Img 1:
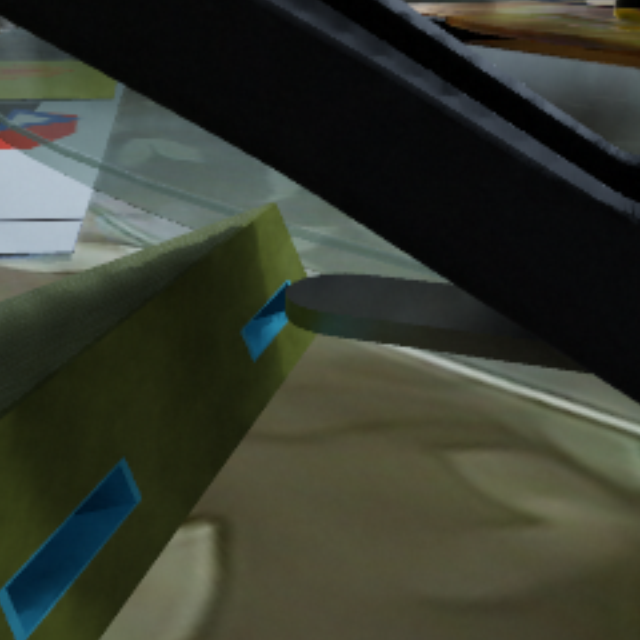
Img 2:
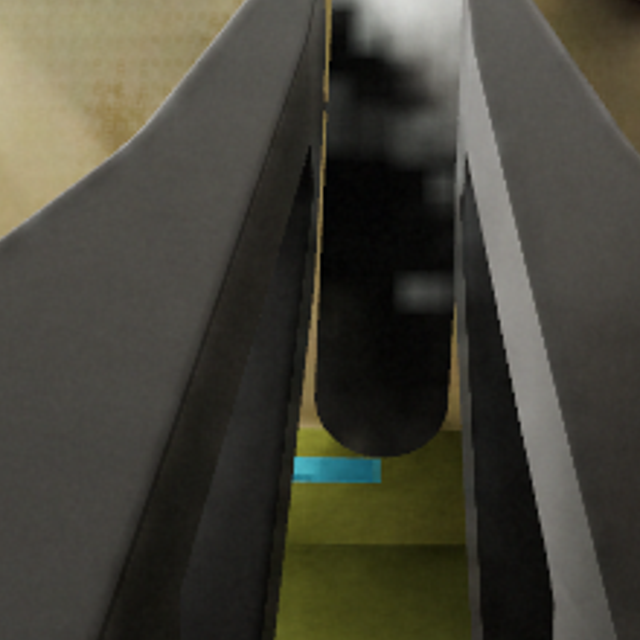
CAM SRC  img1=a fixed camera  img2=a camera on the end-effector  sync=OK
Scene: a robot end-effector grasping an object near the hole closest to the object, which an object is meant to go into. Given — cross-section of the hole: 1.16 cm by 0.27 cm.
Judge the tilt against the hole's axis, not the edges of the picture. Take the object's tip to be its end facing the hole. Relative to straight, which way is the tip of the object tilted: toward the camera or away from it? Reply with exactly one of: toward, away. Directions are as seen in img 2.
toward

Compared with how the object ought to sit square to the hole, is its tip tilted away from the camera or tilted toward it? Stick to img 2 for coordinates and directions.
Toward it

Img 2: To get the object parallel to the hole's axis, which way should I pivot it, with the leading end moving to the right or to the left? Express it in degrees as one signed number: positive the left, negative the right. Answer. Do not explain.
-2

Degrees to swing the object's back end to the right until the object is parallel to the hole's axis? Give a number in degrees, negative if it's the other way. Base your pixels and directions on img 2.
-2

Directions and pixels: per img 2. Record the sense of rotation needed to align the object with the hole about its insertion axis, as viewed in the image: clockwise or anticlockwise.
anticlockwise

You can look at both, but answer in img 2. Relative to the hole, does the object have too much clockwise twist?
Yes.

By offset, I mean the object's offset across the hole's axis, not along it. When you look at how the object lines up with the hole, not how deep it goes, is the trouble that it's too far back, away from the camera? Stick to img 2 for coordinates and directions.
No

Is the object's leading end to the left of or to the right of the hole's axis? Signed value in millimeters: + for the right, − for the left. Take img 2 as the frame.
6.2

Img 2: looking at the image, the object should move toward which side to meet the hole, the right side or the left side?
the left side

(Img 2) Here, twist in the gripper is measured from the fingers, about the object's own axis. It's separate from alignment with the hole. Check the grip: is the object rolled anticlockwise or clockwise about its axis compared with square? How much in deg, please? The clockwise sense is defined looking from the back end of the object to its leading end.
3° clockwise
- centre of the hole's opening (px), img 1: [272, 317]
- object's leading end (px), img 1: [289, 295]
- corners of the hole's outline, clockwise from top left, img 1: [287, 282], [297, 307], [255, 357], [243, 329]
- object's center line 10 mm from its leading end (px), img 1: [408, 310]
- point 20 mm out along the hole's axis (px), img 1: [477, 255]
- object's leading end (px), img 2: [379, 453]
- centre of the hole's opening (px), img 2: [303, 469]
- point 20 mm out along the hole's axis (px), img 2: [300, 298]
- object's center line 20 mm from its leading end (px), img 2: [389, 224]
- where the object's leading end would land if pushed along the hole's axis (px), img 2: [378, 497]
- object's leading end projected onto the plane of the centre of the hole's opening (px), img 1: [233, 312]
